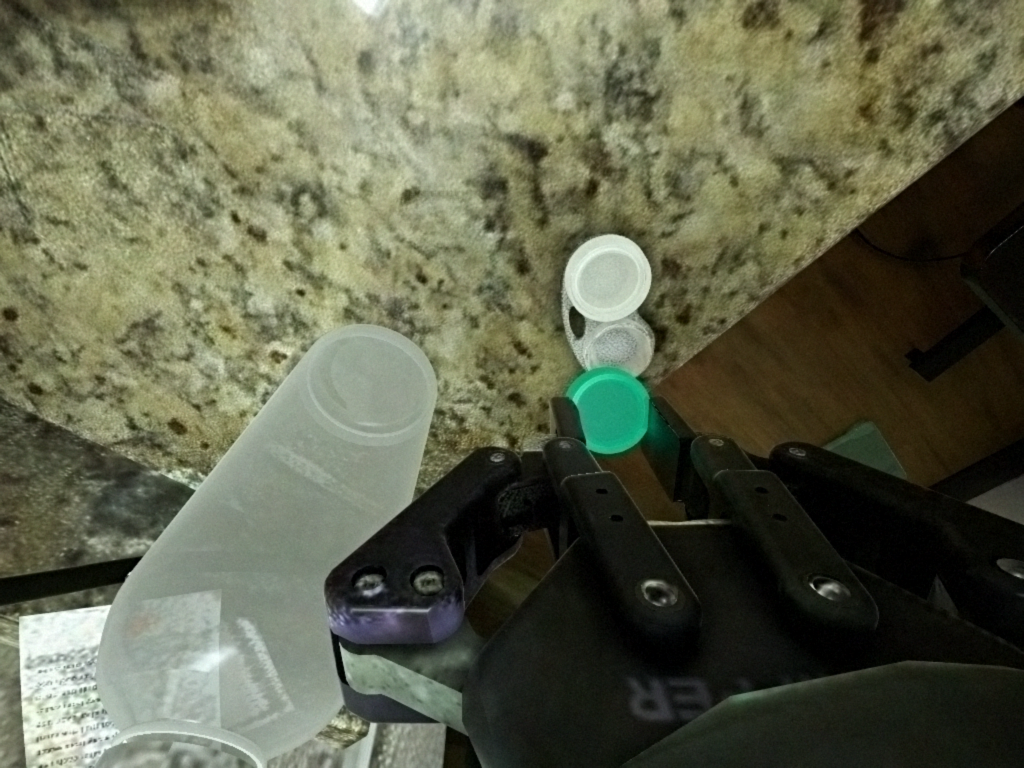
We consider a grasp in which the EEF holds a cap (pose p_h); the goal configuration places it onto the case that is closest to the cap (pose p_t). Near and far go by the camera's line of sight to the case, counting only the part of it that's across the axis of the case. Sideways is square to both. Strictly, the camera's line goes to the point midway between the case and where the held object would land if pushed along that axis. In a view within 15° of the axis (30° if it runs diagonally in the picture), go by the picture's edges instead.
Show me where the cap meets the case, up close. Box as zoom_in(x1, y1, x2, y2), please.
zoom_in(470, 290, 700, 520)
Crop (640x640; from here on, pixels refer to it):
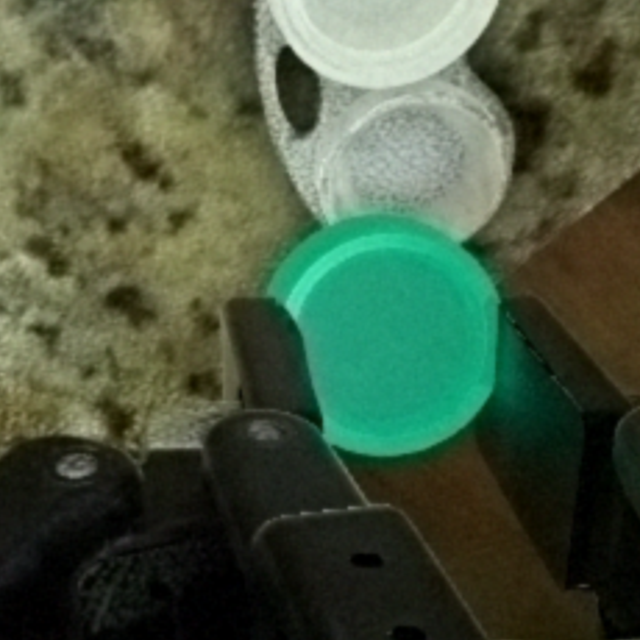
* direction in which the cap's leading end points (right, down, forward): [-0.01, -0.14, 0.99]
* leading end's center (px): [375, 329]

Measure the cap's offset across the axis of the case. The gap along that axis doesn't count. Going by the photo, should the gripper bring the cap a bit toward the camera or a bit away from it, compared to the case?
A bit toward the camera, 4.3 mm.

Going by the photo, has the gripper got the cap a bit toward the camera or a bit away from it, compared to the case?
A bit away from the camera, 4.3 mm.
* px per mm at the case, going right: 7.0

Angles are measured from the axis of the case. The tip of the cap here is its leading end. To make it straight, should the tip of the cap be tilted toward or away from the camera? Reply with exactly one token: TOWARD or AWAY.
TOWARD

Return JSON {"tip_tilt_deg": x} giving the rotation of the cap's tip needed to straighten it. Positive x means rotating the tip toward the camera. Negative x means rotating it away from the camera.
{"tip_tilt_deg": 22}
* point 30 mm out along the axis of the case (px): [467, 295]
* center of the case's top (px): [415, 181]

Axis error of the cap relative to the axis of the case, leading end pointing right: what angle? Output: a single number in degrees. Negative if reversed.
-9
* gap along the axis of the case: 24.3 mm
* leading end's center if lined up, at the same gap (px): [456, 271]
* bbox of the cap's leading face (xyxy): [258, 214, 491, 442]
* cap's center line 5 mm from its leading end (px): [383, 337]
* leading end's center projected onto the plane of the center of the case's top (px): [343, 235]
